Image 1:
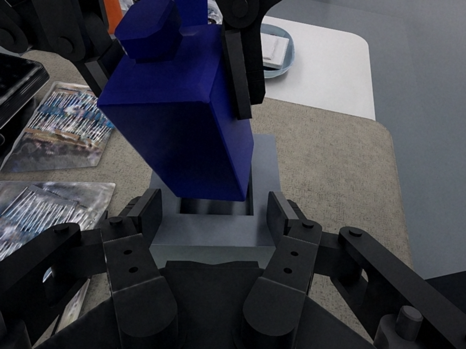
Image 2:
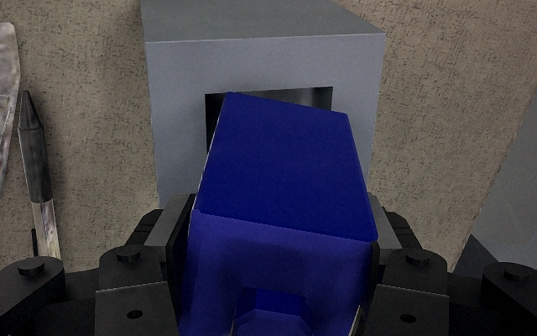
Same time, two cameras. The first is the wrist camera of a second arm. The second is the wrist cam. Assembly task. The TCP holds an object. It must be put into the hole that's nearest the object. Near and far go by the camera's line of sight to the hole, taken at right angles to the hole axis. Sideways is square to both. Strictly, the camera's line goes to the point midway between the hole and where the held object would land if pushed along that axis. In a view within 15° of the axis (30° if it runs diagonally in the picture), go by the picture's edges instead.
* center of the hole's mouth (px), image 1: [216, 181]
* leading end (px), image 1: [216, 169]
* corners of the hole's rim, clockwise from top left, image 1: [183, 150], [251, 153], [254, 216], [175, 213]
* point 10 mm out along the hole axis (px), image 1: [216, 173]
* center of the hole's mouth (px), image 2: [269, 149]
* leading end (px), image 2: [275, 156]
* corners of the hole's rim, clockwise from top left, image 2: [204, 93], [333, 85], [324, 196], [208, 209]
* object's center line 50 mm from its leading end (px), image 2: [272, 234]
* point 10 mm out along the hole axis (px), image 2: [275, 160]
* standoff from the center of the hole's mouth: 11 mm
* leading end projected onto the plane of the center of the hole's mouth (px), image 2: [268, 143]
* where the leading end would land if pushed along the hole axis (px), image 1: [216, 177]

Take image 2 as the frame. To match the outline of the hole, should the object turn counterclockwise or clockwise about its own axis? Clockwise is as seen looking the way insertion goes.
counterclockwise

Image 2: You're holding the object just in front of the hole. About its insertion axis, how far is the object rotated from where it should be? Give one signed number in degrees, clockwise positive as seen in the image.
+9.4°

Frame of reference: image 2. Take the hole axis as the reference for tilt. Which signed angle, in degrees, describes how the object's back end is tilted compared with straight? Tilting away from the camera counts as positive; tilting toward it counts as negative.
-6.8°

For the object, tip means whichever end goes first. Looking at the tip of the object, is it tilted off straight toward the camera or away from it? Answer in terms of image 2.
Away

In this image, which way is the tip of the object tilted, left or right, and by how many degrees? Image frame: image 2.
Right, 13.8 degrees

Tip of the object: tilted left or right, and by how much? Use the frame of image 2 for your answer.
Right by 13.8°

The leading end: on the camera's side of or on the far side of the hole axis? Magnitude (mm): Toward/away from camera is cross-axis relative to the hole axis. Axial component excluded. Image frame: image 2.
camera's side, 2 mm

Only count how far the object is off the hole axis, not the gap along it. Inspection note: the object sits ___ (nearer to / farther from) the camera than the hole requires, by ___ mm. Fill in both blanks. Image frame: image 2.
Nearer to, 2 mm

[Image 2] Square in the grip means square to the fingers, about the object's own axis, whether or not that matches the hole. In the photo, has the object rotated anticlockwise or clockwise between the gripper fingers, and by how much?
It has rotated 10.6° clockwise between the fingers.

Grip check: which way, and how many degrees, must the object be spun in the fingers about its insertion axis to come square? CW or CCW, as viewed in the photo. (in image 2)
CCW 10.6°
